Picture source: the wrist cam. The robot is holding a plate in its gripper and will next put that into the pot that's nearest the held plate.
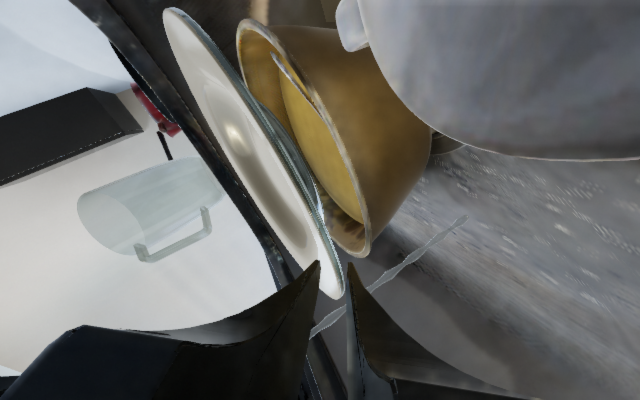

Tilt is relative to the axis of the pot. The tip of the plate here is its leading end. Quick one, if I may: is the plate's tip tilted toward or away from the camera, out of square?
Away
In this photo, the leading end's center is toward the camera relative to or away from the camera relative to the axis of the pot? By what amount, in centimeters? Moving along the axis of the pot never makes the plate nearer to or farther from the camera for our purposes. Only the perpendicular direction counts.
Can't tell exactly from this view: probably between 1.8 cm toward and 0.1 cm away. I'd look again from closer, or from another side.
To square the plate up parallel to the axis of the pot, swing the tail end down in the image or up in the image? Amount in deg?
up, 1°
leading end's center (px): (283, 169)
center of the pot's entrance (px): (297, 161)
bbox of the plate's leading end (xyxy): [247, 98, 325, 225]
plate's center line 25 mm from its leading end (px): (258, 182)
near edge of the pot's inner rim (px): (335, 141)
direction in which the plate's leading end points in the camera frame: [0.79, -0.52, 0.33]
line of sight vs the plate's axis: 75°
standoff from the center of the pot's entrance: 1.4 cm
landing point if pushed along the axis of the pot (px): (297, 161)
